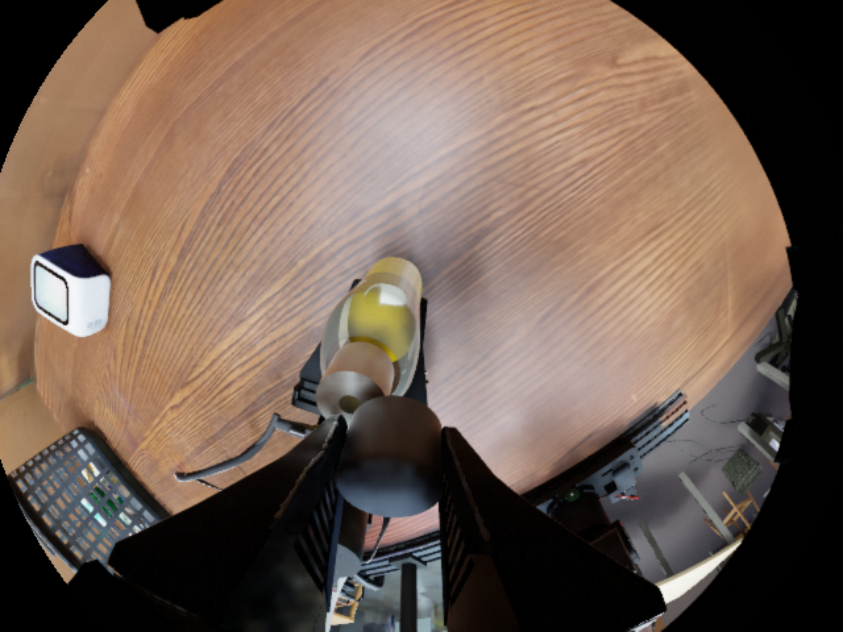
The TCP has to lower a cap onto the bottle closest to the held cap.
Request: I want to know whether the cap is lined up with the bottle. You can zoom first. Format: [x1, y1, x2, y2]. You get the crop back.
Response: [230, 310, 480, 560]
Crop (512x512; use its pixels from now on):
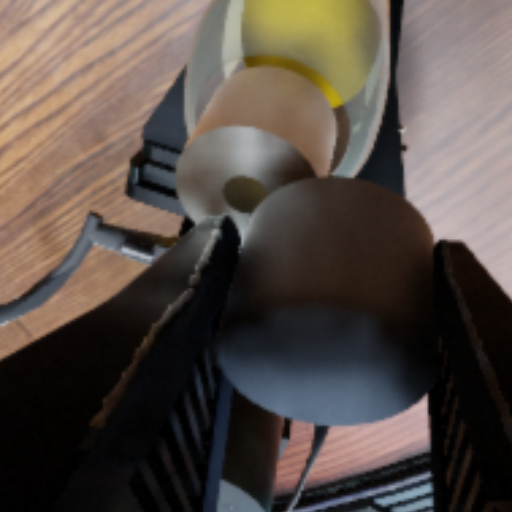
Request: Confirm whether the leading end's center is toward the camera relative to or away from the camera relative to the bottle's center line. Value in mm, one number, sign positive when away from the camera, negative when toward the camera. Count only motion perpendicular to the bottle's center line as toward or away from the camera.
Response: 3.7
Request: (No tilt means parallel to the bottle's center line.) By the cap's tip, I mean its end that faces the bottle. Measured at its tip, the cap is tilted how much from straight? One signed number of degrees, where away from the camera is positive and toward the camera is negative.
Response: -2°
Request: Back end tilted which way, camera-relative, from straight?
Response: Away from the camera.
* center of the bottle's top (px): [245, 195]
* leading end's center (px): [339, 251]
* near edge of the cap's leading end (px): [362, 179]
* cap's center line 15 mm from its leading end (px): [332, 316]
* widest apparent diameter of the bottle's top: 152 px
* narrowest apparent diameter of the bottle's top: 118 px
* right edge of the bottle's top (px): [320, 214]
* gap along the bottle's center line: 4.4 mm
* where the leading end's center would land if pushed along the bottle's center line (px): [341, 236]
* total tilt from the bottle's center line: 2°
